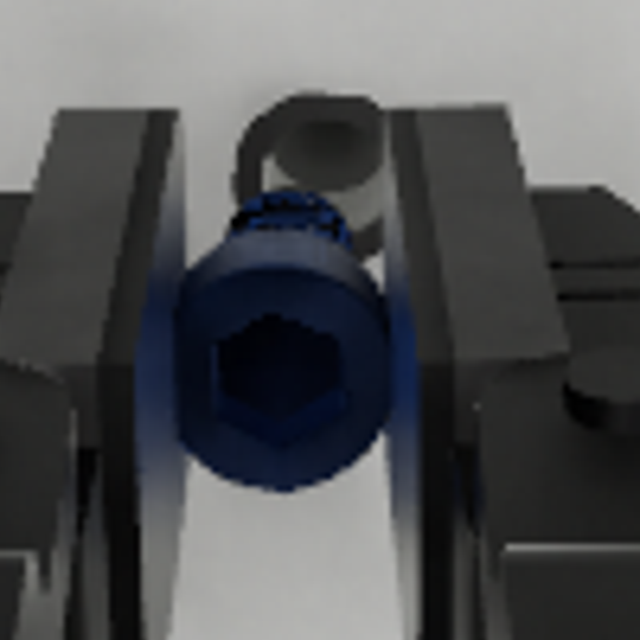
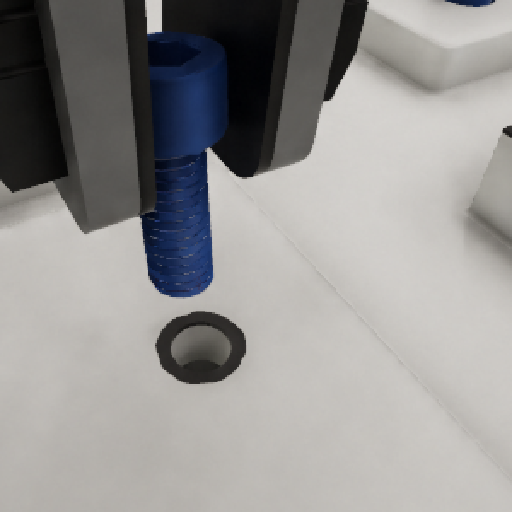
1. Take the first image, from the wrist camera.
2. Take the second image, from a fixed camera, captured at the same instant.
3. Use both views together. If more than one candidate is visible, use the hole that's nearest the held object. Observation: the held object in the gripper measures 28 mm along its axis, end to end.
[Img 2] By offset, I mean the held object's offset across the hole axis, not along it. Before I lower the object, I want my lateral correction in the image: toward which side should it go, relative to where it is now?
The right.

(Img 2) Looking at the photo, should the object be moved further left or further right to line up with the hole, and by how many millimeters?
Further right, 2 mm

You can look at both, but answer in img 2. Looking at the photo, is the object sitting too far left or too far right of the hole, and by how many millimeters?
Too far left, 2 mm

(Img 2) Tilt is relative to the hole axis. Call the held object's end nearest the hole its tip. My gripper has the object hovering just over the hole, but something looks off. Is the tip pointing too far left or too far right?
Too far right.

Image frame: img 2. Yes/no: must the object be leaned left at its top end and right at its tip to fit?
no

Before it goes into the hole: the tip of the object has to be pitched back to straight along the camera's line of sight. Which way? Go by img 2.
Away from the lens
